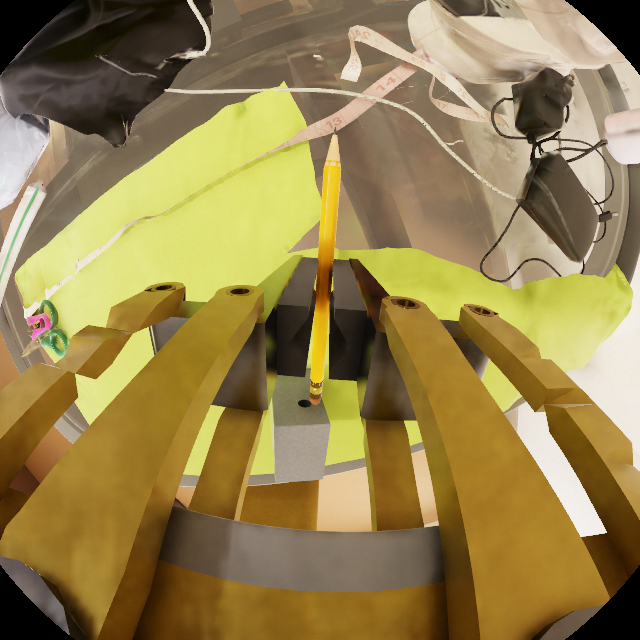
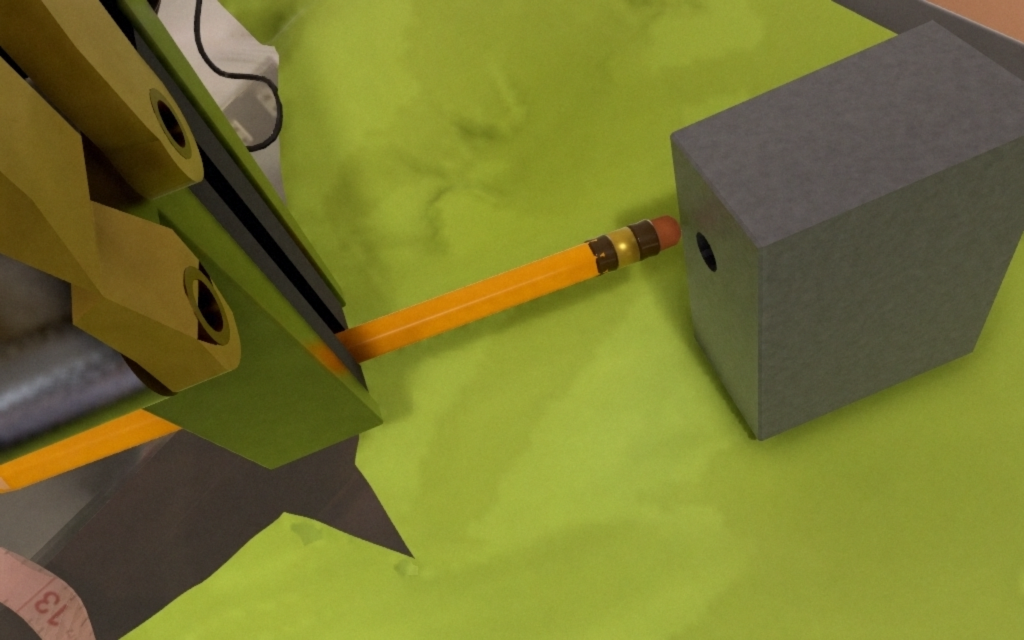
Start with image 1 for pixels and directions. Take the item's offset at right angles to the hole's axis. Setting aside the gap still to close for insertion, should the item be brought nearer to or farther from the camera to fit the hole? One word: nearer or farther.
farther

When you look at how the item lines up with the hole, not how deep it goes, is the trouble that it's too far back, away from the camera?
No

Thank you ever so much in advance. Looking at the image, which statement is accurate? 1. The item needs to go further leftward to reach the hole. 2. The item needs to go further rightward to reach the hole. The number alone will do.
1

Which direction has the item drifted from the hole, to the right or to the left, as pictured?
It has drifted to the right.

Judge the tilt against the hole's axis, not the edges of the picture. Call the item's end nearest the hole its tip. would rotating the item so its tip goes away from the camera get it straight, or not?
no
